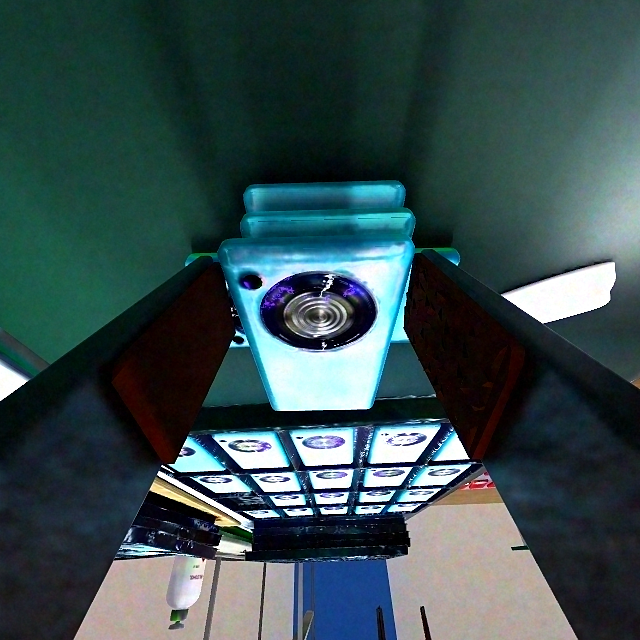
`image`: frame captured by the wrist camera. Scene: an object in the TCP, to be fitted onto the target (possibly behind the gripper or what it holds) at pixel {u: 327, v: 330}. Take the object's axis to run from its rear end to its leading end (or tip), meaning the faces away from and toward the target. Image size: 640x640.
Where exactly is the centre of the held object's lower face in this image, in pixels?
(319, 344)
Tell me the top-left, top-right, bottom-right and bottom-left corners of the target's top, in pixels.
(239, 225), (416, 220), (373, 385), (281, 388)
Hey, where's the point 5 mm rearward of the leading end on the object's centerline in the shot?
(320, 354)
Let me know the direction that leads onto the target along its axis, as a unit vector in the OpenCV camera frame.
[-0.03, -0.75, 0.66]
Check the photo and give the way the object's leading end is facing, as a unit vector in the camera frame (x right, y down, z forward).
[-0.01, -0.75, 0.66]
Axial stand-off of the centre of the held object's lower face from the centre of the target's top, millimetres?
7 mm
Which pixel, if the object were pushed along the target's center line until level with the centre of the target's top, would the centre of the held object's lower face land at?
(319, 331)
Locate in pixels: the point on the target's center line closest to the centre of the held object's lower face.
(328, 344)
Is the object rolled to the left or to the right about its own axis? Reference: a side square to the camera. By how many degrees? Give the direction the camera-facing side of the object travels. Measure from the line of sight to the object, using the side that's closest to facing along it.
1° left
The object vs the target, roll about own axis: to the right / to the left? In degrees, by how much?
0°
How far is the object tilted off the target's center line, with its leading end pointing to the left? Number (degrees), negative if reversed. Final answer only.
-1
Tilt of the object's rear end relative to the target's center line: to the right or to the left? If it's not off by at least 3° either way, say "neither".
neither
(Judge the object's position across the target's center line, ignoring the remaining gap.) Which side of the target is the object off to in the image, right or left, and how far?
Left, 4 mm
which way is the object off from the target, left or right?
left
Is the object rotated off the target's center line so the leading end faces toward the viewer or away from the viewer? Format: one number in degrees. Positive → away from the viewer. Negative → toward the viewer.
0
